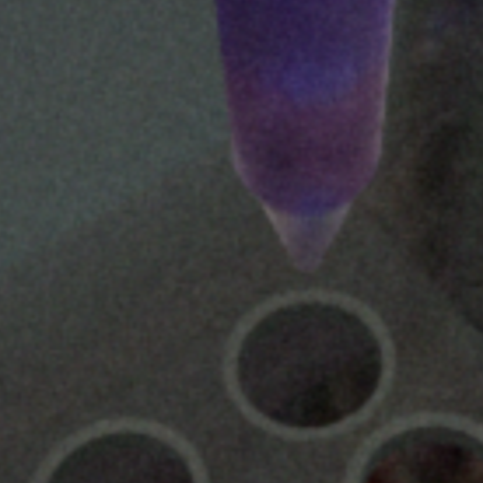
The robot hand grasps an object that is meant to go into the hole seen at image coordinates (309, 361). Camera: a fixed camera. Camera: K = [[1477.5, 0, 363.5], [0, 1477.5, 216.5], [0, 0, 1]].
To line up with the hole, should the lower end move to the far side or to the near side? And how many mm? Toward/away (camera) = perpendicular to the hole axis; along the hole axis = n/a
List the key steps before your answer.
Lower end at [307, 267], hole at [309, 361]
Gap along the axis ≈ 4.4 mm
Pushed straight in, it lands at [310, 298]
Its miss has a component of 62.8 px to the far side
Scale that way ≈ 10.57 px/mm
Offset = 62.8 / 10.57 = 5.9 mm
So: near side, 5.9 mm
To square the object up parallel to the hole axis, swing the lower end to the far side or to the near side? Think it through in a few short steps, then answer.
If it were straight, the object would be seen about 34° from end-on
It's seen about 31° from end-on
Its upper end leans 34 - 31 = 3° to the near side, so its lower end points to the far side
So: near side
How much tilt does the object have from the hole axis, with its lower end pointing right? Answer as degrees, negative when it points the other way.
-3
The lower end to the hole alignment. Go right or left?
left
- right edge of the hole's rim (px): [382, 353]
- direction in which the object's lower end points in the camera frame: [-0.03, 0.54, 0.84]
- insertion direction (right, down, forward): [0.03, 0.59, 0.81]
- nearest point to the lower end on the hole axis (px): [306, 332]
